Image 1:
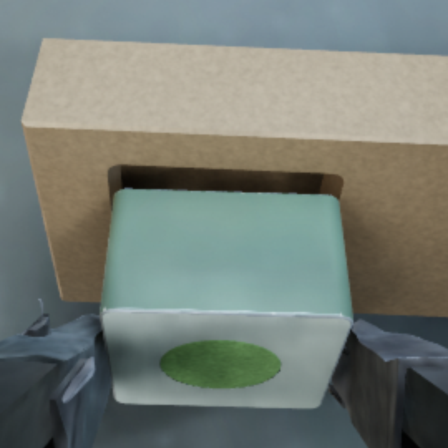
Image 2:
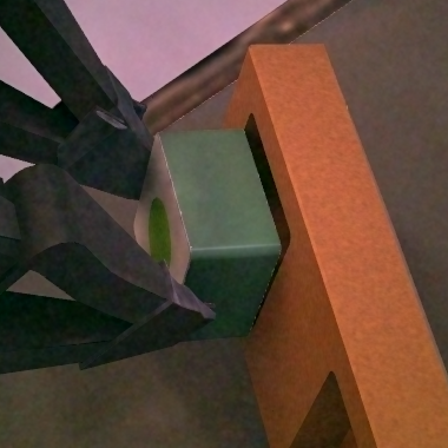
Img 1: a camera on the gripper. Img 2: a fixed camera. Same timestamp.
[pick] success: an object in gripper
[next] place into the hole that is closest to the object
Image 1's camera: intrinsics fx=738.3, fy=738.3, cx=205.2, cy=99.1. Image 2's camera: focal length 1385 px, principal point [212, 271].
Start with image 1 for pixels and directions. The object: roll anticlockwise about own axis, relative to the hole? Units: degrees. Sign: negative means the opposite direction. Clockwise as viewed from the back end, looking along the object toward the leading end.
0

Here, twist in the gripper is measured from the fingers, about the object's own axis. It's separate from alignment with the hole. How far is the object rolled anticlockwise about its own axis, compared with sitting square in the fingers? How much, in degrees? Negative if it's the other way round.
-1

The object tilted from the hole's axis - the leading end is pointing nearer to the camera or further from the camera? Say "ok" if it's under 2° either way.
ok

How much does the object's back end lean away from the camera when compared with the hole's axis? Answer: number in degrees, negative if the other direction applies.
+1

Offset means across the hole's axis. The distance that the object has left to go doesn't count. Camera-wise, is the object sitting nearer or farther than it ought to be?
farther

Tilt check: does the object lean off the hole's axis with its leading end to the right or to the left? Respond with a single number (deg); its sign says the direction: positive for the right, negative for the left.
-1
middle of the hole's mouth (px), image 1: [220, 235]
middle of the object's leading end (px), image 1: [222, 249]
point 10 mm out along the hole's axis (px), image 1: [219, 285]
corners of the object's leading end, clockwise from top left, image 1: [113, 186], [341, 193], [310, 300], [125, 294]
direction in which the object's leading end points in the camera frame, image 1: [0.02, -0.74, 0.67]
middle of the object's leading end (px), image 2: [245, 233]
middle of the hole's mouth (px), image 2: [251, 222]
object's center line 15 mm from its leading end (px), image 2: [186, 237]
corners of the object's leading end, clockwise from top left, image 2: [243, 124], [283, 248], [247, 340], [212, 220]
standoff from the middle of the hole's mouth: 0.6 mm
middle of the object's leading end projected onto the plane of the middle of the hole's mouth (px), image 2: [248, 233]
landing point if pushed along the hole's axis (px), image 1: [222, 246]

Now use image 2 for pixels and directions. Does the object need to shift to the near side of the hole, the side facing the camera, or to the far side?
near

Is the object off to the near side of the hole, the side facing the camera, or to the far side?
far

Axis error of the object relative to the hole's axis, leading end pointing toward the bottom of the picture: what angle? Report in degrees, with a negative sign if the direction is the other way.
-1
